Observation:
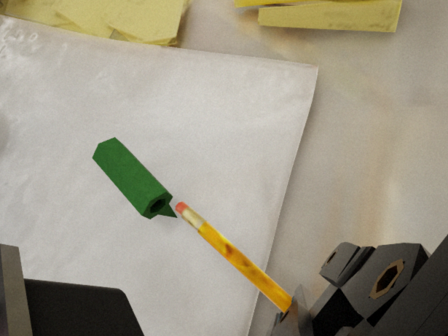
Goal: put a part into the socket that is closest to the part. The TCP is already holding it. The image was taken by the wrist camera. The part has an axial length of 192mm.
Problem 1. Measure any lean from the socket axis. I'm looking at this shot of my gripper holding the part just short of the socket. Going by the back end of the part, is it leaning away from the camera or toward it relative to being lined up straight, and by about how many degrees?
Away from the camera, 3.2°
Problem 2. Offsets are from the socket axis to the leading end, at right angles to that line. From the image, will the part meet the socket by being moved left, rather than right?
Yes
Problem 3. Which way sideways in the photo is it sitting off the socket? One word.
right
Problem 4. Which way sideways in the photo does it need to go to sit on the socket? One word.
left
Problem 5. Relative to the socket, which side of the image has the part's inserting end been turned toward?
Left
